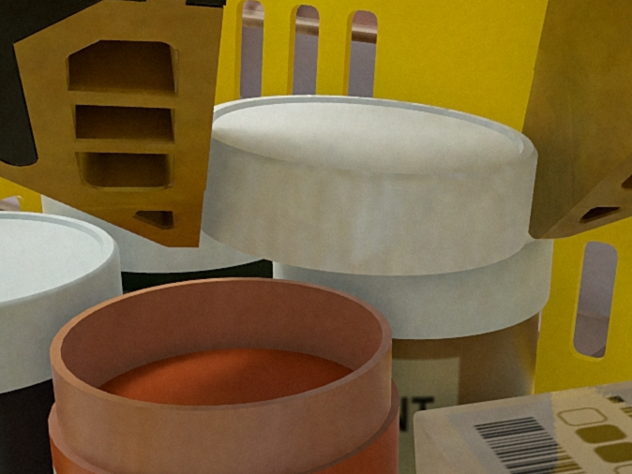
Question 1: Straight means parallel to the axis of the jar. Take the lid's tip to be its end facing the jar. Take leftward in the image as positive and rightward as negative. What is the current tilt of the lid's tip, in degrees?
3°

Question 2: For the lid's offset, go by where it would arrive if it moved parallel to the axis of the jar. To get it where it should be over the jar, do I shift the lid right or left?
left

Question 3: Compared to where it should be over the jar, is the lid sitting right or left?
right

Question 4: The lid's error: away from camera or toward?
Away from the camera.

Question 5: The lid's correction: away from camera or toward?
Toward the camera.

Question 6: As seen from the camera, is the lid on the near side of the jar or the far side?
far
